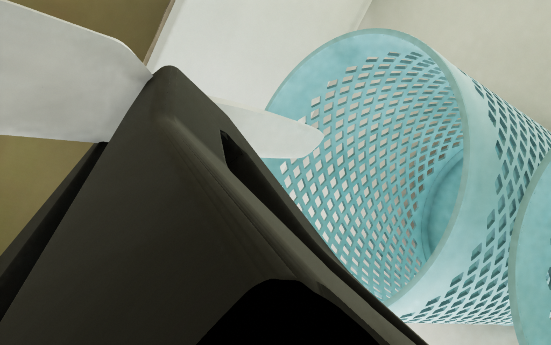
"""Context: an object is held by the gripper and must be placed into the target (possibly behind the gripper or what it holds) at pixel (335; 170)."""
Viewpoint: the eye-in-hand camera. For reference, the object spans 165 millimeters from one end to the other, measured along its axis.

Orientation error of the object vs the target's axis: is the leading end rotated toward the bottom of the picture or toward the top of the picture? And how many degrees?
3° up

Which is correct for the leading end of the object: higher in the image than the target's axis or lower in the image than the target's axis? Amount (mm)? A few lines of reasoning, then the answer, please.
Leading end at [313, 144], target at [335, 170]
Gap along the axis ≈ 13.3 mm
Pushed straight in, it lands at [344, 155]
Its miss has a component of 17.2 px toward the top of the picture
Scale that way ≈ 3.26 px/mm
Offset = 17.2 / 3.26 = 5.3 mm
Answer: 5.3 mm higher

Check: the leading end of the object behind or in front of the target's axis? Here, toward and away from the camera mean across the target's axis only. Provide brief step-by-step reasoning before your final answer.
Leading end at [313, 144], target at [335, 170]
Gap along the axis ≈ 13.3 mm
Pushed straight in, it lands at [344, 155]
Its miss has a component of 3.7 px toward the viewer
Scale that way ≈ 2.33 px/mm
Offset = 3.7 / 2.33 = 1.6 mm
Answer: In front

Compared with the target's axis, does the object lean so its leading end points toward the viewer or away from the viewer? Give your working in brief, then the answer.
If it were straight, the object would be seen about 47° from end-on
It's seen about 17° from end-on
Its tail end leans 47 - 17 = 30° toward the viewer, so its leading end points away from the viewer
Answer: Away
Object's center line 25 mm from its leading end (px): [285, 139]
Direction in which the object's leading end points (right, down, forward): [0.35, 0.01, 0.94]
